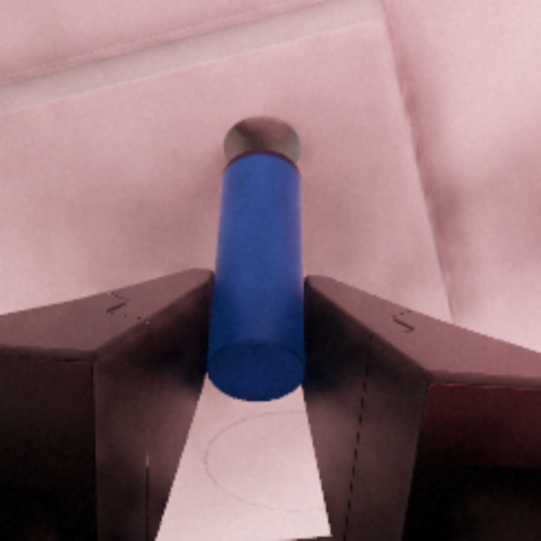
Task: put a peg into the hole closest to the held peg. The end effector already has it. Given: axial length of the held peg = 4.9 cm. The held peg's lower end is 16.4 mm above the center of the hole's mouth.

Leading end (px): (261, 179)
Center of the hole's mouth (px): (262, 148)
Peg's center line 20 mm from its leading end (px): (259, 248)
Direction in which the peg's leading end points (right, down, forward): [0.02, -0.69, 0.73]
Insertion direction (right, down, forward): [0.04, -0.69, 0.72]
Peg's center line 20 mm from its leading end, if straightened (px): (257, 248)
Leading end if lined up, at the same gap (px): (259, 197)
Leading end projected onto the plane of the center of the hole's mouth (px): (263, 130)
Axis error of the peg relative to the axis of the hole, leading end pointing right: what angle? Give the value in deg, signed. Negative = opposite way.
-1
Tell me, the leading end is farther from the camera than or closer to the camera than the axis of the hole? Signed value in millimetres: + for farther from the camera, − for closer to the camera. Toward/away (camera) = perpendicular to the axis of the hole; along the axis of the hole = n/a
-4.8
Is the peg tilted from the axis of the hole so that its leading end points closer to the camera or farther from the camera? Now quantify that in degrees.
0 degrees
